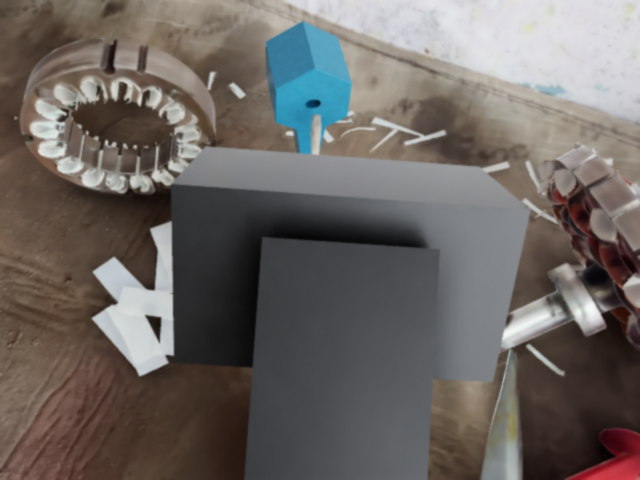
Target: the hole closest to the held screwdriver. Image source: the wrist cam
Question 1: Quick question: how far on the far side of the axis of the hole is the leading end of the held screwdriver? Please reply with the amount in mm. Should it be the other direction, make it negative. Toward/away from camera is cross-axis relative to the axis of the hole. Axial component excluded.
-2
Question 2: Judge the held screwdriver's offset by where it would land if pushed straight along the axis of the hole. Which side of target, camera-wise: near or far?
Near.
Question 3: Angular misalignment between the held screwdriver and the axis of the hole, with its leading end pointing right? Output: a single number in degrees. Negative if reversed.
+12
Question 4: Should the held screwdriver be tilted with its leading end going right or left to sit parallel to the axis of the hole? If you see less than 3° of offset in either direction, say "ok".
Left
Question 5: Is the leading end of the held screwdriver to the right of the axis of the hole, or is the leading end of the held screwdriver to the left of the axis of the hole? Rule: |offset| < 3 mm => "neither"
neither
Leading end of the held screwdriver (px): (316, 114)
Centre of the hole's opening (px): (313, 103)
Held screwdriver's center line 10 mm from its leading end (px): (315, 130)
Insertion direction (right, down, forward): [-0.18, -0.83, 0.54]
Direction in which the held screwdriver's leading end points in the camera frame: [0.03, -0.85, 0.52]
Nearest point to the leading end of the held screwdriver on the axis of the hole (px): (316, 118)
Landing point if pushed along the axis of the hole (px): (313, 100)
